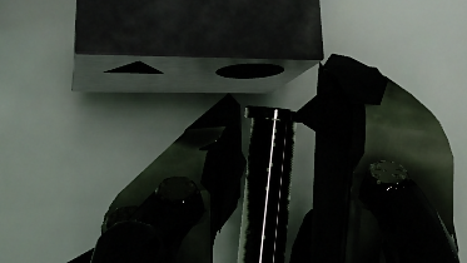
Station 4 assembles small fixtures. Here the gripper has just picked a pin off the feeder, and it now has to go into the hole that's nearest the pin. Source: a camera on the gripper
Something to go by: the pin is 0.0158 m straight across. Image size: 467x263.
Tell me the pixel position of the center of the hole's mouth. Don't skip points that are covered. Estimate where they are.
[250, 71]

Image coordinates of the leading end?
[275, 108]

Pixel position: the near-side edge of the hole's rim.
[249, 63]

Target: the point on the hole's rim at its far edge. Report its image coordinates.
[251, 78]

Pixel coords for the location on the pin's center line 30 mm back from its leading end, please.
[264, 227]

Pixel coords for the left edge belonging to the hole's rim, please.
[215, 72]

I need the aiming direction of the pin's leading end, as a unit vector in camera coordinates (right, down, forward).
[0.09, -0.97, 0.20]

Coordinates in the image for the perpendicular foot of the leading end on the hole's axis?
[251, 108]

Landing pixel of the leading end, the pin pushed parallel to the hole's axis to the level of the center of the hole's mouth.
[273, 71]

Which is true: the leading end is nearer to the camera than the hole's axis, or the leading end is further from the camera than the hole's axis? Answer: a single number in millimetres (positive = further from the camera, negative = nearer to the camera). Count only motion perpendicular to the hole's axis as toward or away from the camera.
2.1

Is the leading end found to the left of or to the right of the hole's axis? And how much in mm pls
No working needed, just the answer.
Right, 6.3 mm

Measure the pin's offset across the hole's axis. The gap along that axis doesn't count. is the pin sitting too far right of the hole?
yes

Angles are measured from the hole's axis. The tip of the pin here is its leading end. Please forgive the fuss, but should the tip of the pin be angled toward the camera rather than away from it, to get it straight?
No

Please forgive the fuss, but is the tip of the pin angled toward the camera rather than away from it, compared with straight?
Yes

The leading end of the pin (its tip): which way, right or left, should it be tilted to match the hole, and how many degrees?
Left, 8°

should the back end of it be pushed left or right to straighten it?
right
